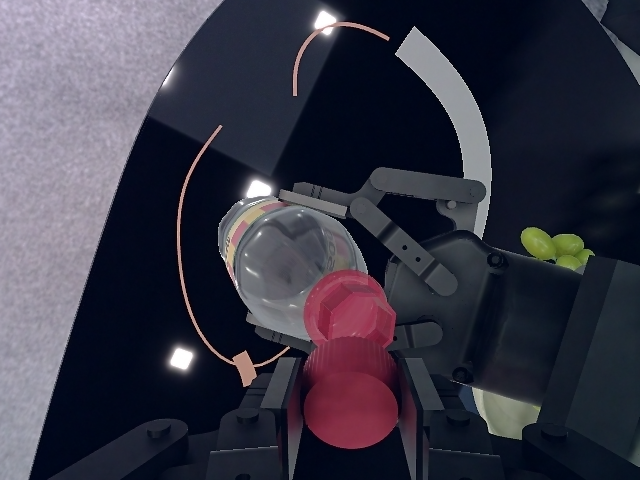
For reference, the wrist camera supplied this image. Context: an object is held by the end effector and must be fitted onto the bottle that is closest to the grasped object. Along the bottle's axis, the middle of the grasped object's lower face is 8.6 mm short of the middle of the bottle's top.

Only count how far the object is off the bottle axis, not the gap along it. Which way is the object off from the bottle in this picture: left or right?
left
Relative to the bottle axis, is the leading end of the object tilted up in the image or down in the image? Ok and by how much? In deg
12° up
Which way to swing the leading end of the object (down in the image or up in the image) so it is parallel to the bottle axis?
down
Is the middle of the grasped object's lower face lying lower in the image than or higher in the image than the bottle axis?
lower
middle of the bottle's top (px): (362, 326)
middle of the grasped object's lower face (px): (350, 377)
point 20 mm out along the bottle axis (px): (387, 347)
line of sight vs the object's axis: 36°
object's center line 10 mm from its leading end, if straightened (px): (361, 391)
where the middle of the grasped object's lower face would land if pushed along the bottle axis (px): (341, 367)
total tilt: 23°
